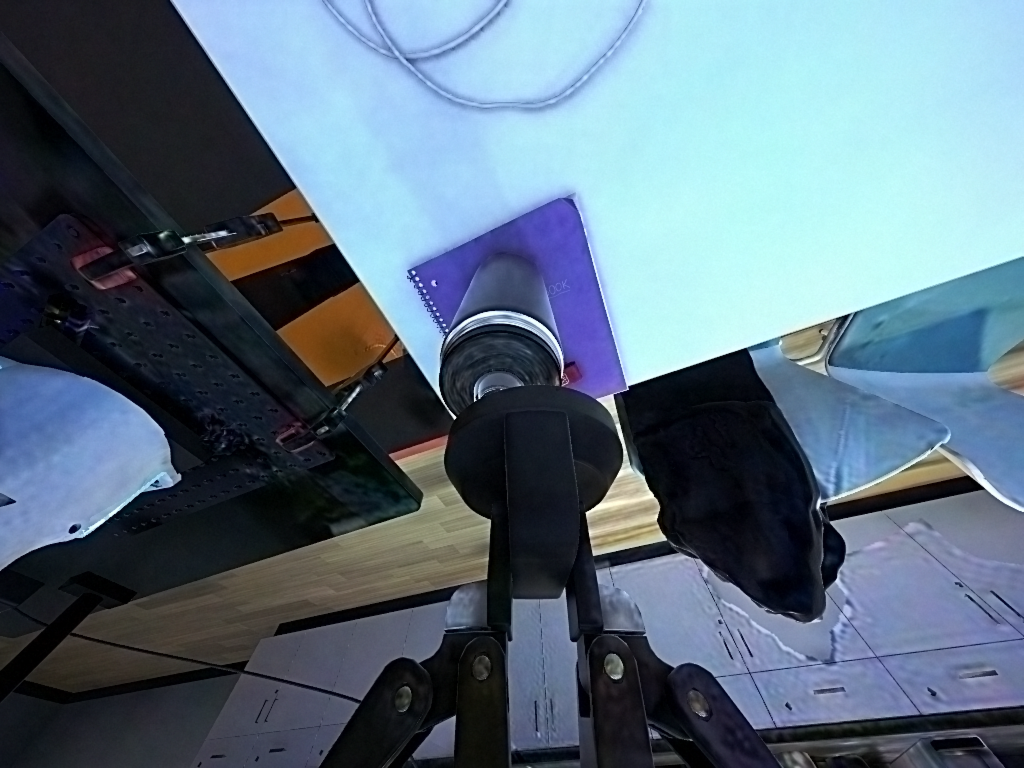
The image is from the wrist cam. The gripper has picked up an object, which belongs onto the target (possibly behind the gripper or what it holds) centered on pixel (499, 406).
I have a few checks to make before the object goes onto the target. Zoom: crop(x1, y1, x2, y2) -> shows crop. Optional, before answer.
crop(380, 350, 740, 710)
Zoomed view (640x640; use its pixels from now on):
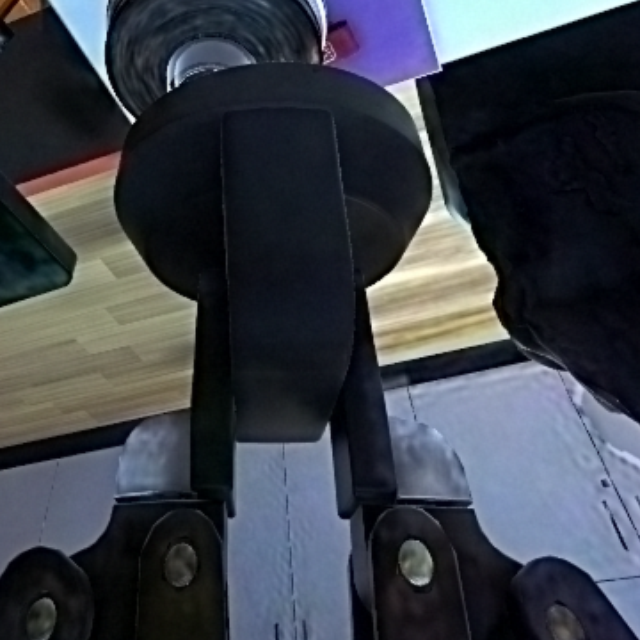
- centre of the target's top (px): (211, 101)
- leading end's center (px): (269, 168)
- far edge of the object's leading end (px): (263, 245)
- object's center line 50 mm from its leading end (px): (283, 380)
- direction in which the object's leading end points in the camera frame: [-0.01, -0.67, 0.74]
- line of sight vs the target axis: 37°
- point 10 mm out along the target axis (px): (210, 121)
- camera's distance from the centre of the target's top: 17.5 cm
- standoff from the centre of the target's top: 33.9 mm
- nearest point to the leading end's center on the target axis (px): (205, 178)
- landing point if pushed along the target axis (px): (265, 92)
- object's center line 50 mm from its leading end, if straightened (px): (280, 360)

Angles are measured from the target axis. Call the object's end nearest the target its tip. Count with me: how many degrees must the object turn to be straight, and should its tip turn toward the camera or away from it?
10 degrees, away from the camera.

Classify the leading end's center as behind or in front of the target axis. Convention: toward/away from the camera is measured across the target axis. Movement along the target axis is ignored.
in front

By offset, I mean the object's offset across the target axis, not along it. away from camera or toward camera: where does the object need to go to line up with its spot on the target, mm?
away from camera, 3.7 mm

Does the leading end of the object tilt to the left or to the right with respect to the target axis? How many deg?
left, 1°
